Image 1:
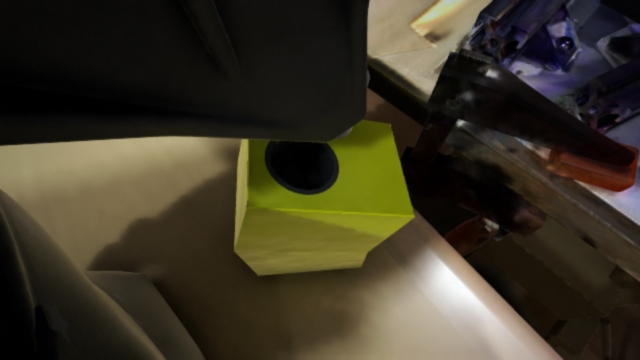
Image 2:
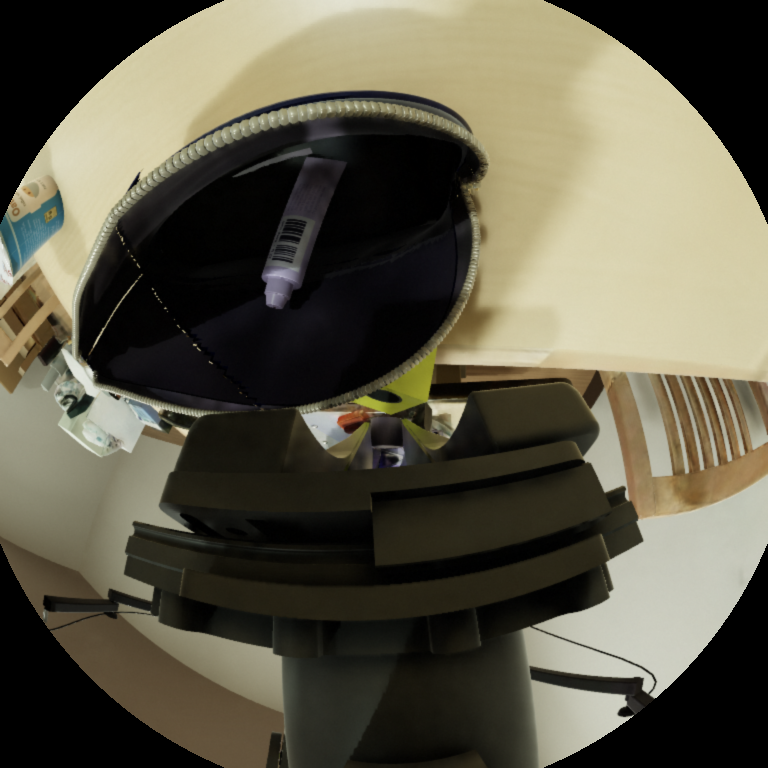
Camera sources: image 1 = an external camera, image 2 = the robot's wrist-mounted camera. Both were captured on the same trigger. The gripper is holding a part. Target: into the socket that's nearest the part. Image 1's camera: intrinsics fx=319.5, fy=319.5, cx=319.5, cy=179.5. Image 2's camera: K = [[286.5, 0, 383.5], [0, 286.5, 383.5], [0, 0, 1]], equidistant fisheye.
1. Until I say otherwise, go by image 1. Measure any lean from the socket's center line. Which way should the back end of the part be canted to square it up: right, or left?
It should be canted right.
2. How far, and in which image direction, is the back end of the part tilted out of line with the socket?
8° to the left
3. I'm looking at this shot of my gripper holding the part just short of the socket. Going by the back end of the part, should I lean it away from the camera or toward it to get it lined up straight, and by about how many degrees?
Toward the camera, 9°
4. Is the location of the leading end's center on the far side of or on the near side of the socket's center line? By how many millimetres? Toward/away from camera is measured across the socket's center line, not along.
6.5 mm to the far side
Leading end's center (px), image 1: (320, 117)
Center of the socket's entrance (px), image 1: (303, 160)
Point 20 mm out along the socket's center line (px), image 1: (326, 113)
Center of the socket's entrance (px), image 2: (382, 396)
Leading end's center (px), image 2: (387, 420)
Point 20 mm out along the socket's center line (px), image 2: (374, 431)
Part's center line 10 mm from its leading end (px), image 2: (386, 438)
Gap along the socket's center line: 11.7 mm
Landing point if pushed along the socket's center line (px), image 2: (391, 400)
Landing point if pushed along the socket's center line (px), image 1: (307, 143)
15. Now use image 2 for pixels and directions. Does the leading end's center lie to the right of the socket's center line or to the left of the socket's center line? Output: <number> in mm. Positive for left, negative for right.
-5.3
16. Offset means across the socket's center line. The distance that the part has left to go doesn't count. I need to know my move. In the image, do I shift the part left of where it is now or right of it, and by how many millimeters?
Left of it, 5.3 mm
